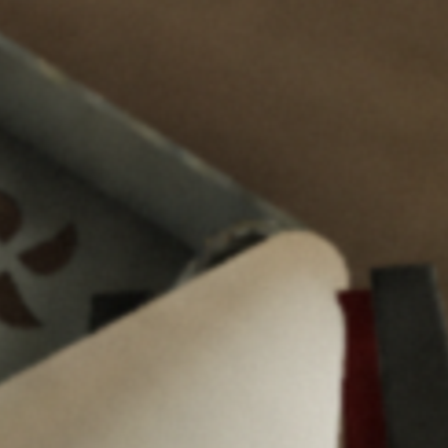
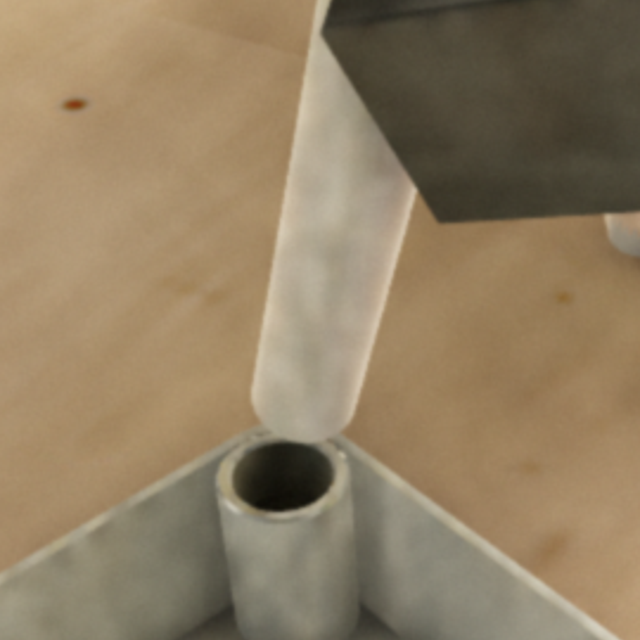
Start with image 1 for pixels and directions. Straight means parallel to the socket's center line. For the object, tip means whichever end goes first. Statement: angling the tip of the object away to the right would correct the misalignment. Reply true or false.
false
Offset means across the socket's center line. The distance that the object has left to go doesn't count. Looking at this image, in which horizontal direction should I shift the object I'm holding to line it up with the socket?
To the left.
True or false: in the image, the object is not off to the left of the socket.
True
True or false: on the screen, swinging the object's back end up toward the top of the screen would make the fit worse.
False
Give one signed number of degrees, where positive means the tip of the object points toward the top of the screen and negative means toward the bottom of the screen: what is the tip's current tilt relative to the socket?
16
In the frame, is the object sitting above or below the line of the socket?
Below
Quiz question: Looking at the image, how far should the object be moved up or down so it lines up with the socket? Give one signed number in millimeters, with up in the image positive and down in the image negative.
+2.6 mm
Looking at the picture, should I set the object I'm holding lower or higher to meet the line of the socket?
higher
